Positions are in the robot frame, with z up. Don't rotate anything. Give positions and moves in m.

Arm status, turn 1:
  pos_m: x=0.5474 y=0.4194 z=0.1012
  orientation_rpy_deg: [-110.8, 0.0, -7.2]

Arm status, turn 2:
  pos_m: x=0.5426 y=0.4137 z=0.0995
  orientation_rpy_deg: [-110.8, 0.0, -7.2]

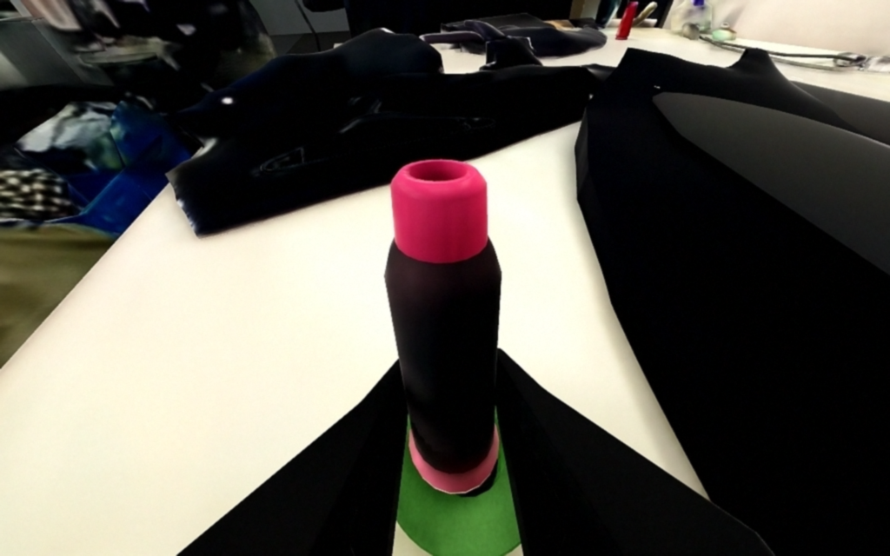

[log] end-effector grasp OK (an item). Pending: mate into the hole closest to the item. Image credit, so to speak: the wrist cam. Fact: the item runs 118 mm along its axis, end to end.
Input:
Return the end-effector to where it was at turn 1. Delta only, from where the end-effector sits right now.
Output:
x=0.0048 y=0.0057 z=0.0017

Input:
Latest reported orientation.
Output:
[-110.8, 0.0, -7.2]
